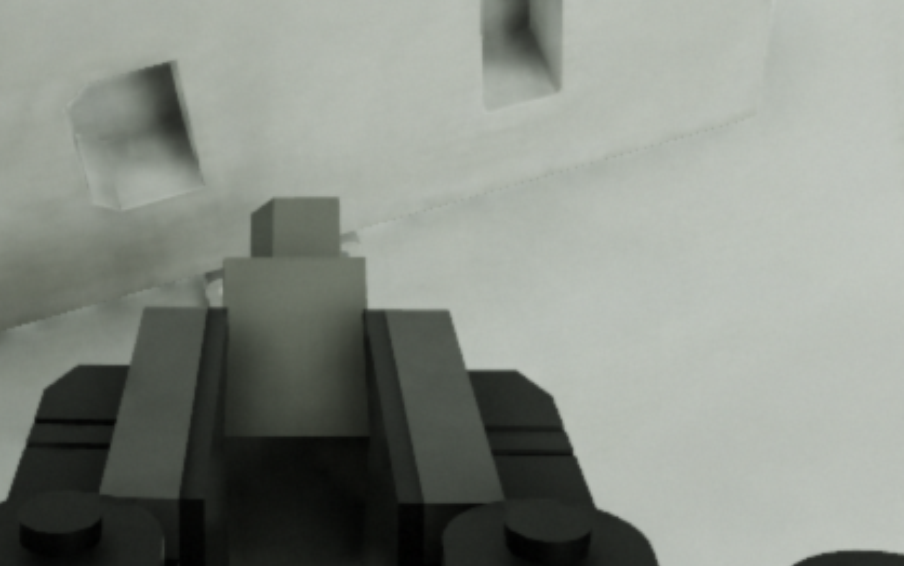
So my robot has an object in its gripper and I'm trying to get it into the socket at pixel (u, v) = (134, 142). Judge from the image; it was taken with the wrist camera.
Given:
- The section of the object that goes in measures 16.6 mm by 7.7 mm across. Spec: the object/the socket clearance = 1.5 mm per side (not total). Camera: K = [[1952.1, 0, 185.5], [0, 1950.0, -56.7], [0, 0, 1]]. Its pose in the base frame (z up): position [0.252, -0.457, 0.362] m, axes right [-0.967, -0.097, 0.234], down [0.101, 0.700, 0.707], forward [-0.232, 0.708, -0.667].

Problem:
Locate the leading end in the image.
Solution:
(296, 261)
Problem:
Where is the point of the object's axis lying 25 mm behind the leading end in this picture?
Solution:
(297, 500)
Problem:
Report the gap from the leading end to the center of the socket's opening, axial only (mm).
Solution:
13.1 mm
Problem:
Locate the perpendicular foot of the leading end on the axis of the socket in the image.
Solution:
(167, 260)
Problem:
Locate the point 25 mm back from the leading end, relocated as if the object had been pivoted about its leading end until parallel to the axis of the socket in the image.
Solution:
(380, 514)
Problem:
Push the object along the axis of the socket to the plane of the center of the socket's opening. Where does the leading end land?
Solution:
(258, 147)
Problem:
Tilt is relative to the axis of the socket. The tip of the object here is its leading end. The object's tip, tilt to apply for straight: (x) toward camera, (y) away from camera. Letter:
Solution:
x
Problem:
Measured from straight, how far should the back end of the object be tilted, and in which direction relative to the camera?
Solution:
11°, away from the camera
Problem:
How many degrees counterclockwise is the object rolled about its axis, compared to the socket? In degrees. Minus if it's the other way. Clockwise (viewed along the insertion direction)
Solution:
-6
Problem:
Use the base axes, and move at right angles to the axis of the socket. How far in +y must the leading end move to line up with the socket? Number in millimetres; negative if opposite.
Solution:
-3.1
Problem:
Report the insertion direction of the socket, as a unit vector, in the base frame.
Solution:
[0.00, 0.00, -1.00]
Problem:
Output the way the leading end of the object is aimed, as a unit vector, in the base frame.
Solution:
[-0.28, 0.10, -0.95]
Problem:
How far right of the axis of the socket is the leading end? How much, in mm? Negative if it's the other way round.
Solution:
10.8
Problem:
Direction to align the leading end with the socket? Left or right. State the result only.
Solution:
Left
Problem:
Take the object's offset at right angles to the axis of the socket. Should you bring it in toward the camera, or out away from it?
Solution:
In toward the camera
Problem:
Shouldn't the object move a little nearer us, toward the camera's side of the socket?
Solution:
Yes
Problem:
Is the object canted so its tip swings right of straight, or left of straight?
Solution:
Right
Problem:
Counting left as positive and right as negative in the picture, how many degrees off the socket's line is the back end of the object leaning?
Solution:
14°
